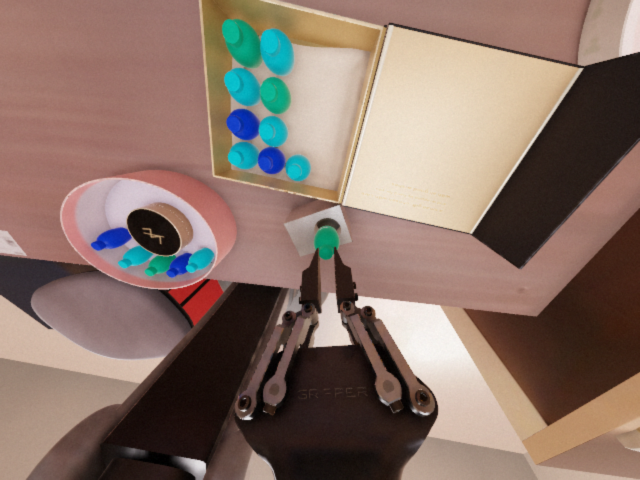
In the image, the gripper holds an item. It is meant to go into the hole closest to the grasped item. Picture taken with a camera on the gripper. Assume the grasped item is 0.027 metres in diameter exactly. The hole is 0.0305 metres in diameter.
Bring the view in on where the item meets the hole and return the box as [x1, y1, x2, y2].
[280, 170, 380, 270]
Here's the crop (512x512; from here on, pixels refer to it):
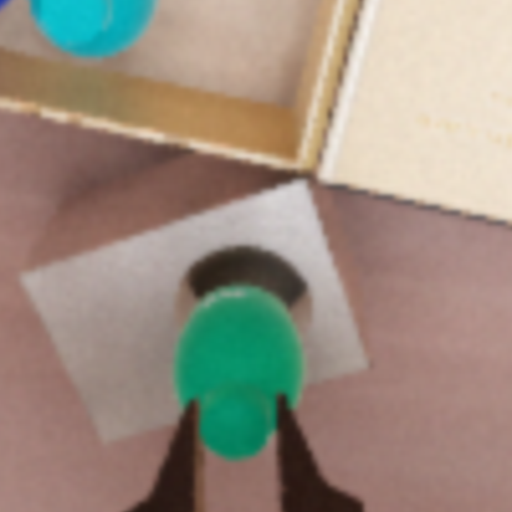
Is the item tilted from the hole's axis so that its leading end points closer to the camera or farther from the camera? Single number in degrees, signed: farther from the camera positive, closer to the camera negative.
1
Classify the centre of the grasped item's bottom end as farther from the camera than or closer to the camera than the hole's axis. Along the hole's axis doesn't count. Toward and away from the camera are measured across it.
farther
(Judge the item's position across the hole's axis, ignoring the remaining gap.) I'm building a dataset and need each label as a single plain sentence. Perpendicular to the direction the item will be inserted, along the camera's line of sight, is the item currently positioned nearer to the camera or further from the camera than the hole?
It is positioned further from the camera.
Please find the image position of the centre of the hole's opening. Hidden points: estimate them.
(243, 310)
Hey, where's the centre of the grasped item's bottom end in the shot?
(240, 331)
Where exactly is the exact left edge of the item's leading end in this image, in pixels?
(188, 326)
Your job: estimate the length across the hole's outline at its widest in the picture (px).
139 px
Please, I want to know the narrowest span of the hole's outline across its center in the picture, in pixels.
124 px
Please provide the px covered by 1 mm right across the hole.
4.6
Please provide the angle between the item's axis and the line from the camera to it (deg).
27°
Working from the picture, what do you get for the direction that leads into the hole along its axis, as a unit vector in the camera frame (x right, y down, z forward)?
[0.08, -0.48, 0.87]
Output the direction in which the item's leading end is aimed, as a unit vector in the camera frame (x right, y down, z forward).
[0.06, -0.47, 0.88]
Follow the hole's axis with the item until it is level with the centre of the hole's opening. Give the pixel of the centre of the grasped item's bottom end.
(241, 327)
